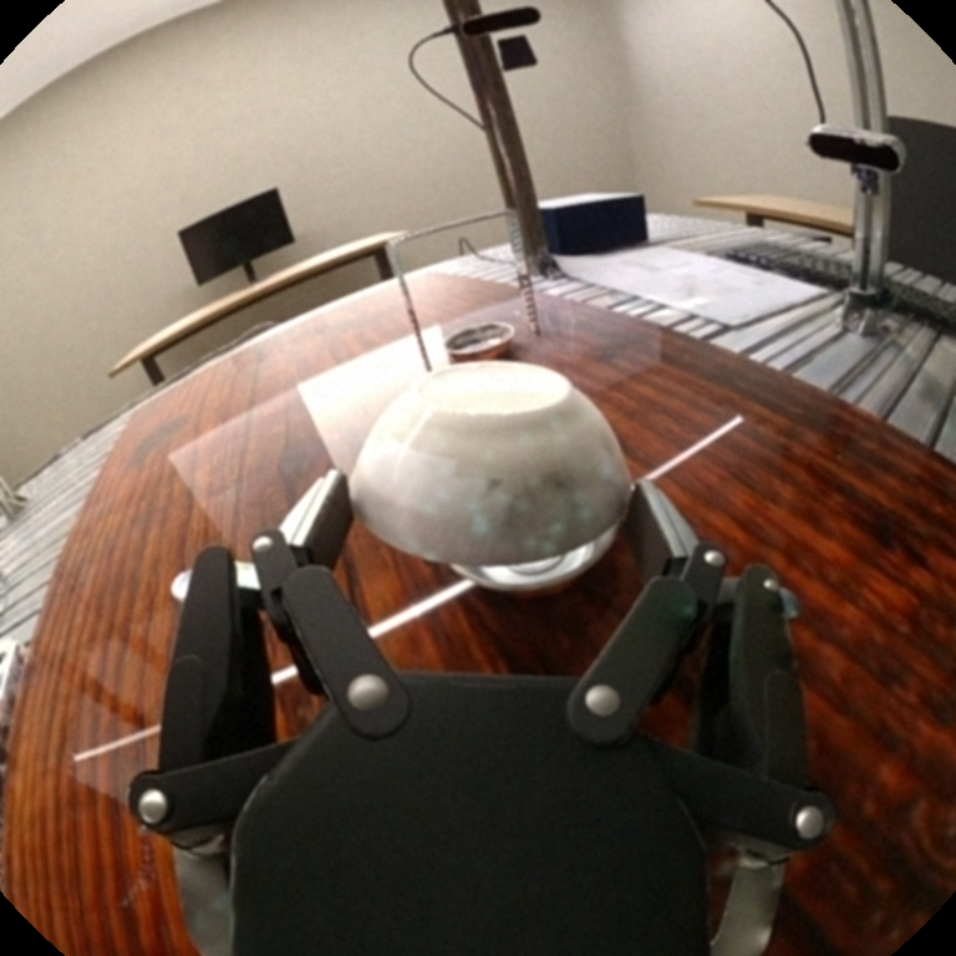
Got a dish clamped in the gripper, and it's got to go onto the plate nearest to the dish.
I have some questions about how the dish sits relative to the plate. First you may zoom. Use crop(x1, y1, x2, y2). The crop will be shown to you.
crop(270, 280, 770, 780)
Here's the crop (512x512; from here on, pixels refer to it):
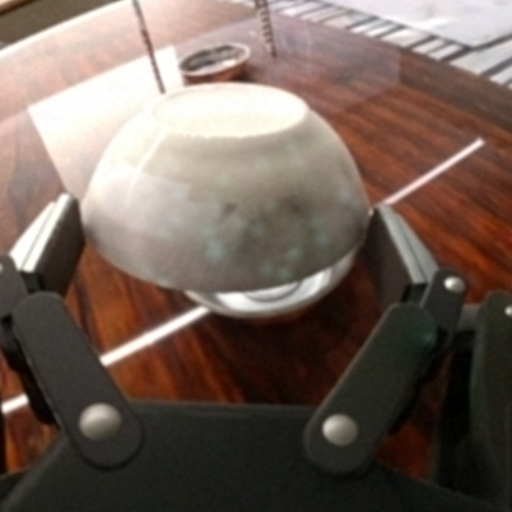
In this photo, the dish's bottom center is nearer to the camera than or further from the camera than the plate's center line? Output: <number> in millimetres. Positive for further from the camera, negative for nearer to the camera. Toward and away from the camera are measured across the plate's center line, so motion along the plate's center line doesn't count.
-6.0
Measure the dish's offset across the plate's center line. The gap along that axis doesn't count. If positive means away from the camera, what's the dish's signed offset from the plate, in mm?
-6.0 mm
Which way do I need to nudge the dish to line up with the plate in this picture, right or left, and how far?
Right, 9.1 mm
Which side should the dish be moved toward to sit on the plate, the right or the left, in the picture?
right
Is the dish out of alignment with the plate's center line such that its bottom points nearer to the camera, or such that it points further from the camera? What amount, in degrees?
7 deg nearer
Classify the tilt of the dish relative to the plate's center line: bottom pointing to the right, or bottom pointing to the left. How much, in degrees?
12 deg left
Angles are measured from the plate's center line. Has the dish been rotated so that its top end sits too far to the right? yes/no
yes
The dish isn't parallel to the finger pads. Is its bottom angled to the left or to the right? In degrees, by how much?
2 deg right
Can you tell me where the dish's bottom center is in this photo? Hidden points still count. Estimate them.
(226, 194)
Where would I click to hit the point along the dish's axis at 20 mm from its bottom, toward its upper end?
(227, 141)
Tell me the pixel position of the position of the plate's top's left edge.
(168, 257)
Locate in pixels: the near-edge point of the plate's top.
(280, 313)
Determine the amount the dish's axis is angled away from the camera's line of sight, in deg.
59
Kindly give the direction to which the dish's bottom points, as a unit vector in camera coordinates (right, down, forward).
[0.01, 0.85, 0.52]
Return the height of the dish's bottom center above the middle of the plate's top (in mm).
29.3
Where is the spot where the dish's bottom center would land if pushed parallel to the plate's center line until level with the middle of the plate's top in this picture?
(241, 252)
